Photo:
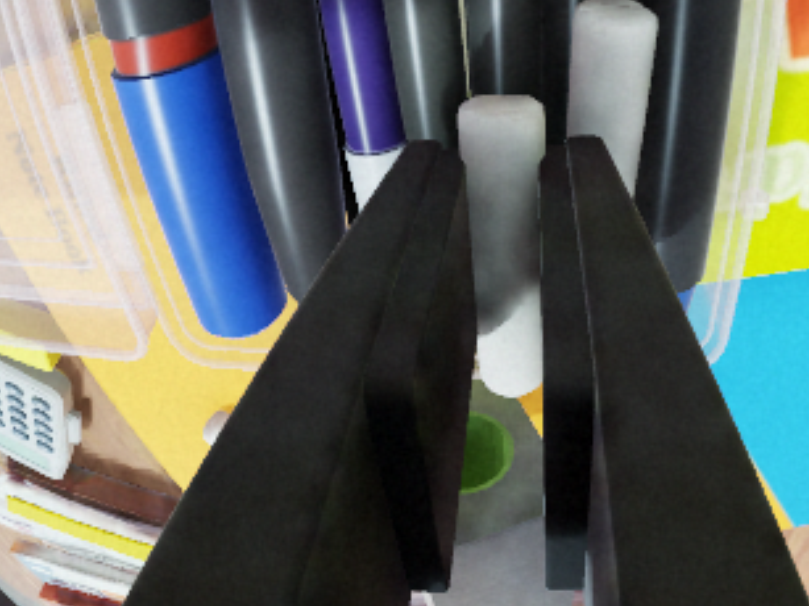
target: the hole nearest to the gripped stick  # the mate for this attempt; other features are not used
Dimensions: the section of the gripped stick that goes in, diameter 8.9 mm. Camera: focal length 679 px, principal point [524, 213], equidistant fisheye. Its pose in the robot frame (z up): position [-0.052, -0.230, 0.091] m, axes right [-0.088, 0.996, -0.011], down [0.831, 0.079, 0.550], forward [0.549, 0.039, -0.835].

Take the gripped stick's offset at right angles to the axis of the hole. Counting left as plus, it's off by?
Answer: -8.0 mm
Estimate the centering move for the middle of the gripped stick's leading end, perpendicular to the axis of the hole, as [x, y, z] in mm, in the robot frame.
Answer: [0.8, -8.0, 0.4]
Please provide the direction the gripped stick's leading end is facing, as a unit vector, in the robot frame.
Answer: [0.98, 0.12, 0.13]
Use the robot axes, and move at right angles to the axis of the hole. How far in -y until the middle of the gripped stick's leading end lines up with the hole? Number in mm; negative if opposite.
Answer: 8.0
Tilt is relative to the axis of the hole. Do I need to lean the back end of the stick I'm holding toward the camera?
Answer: Yes.
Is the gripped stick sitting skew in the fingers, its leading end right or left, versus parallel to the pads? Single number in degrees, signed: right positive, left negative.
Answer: 0
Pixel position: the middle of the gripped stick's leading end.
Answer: [513, 379]
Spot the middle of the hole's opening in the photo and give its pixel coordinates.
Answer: [461, 450]
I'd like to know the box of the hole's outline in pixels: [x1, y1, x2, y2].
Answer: [414, 414, 508, 489]
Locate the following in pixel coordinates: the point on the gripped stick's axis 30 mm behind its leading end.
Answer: [503, 159]
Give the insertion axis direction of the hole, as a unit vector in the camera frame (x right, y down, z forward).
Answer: [0.02, 0.84, 0.55]
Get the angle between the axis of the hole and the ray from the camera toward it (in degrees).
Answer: 37°
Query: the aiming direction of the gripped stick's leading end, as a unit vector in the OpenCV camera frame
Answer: [0.03, 0.90, 0.44]
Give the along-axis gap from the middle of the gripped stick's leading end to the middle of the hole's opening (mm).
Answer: 15.1 mm
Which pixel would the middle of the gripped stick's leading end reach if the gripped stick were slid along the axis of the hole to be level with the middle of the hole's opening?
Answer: [516, 449]
